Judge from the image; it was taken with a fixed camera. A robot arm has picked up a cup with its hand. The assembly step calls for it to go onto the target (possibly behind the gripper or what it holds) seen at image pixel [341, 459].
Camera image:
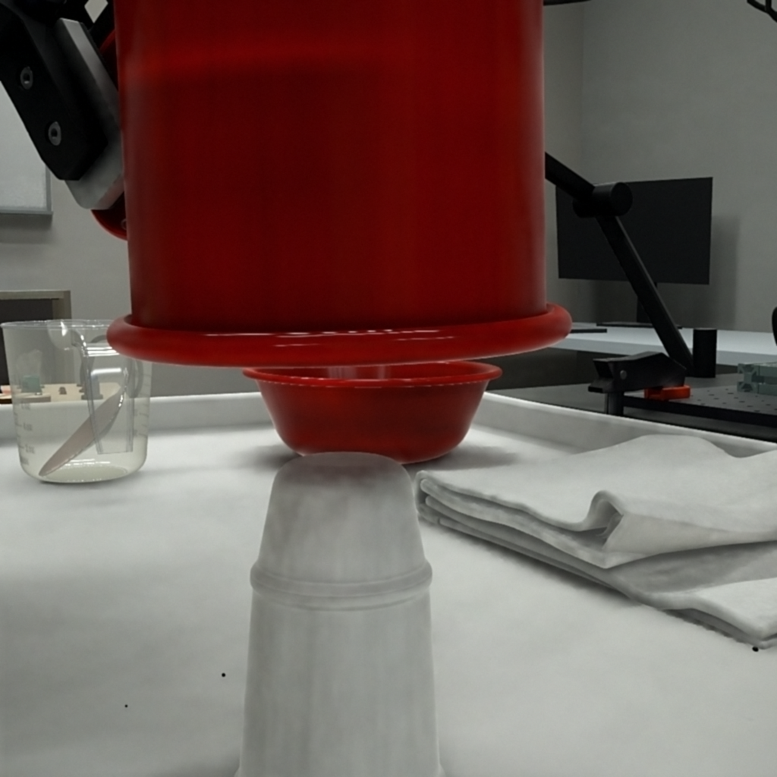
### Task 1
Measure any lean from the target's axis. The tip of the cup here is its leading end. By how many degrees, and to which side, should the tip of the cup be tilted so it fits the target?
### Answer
2° to the left
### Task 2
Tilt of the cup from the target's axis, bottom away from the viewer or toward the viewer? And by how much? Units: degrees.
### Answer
away, 3°
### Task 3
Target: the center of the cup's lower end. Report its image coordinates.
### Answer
[341, 339]
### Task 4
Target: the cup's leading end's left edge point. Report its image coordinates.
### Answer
[115, 345]
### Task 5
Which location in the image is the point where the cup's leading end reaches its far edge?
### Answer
[341, 319]
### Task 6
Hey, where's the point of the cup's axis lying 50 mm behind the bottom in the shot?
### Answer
[334, 84]
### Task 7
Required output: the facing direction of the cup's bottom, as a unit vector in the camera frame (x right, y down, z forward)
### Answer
[0.02, 0.99, 0.16]
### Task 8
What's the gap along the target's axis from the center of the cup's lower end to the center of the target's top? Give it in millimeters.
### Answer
25 mm
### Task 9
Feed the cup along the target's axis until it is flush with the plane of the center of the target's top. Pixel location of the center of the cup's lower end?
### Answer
[342, 459]
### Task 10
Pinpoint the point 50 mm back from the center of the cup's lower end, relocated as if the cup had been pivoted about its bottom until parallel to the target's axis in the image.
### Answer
[341, 86]
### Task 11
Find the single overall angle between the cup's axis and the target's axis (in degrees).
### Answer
4°
